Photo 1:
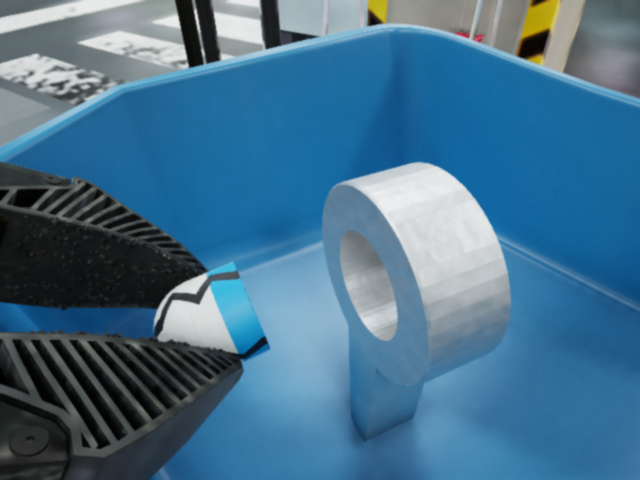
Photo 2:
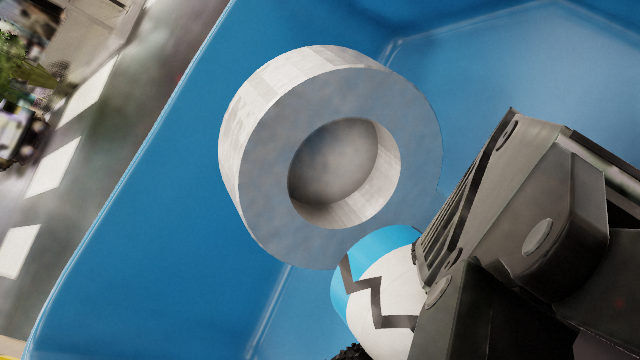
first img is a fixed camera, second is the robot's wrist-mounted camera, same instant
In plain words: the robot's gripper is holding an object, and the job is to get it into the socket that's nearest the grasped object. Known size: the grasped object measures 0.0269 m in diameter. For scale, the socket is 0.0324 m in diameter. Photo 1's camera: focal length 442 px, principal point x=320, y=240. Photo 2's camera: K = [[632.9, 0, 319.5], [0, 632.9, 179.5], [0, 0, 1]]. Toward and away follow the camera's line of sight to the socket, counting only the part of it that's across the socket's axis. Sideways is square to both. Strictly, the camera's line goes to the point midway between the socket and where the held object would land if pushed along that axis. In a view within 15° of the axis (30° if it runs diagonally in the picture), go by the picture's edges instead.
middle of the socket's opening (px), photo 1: x=365, y=285
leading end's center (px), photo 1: x=251, y=305
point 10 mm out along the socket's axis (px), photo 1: x=334, y=296
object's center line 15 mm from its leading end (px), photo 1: x=201, y=327
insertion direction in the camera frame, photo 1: [0.91, -0.28, 0.31]
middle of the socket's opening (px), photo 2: x=345, y=174
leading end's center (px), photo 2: x=381, y=273
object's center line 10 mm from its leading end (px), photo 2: x=404, y=300
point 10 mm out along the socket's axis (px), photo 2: x=359, y=190
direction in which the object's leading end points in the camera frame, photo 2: [-0.43, -0.47, 0.77]
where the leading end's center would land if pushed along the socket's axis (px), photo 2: x=335, y=215
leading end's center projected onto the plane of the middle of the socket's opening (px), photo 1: x=347, y=272

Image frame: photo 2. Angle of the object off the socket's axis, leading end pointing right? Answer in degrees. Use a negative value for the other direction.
-2

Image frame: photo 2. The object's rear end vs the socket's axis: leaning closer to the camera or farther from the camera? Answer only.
farther

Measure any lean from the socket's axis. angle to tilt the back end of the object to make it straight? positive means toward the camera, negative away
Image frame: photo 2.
+9°

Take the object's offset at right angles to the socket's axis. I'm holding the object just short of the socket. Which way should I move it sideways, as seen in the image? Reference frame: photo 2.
Right.

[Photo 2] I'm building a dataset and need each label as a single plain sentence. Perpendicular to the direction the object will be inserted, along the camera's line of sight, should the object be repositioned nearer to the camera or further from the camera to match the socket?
It should be repositioned nearer to the camera.

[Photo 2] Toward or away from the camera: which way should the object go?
Toward the camera
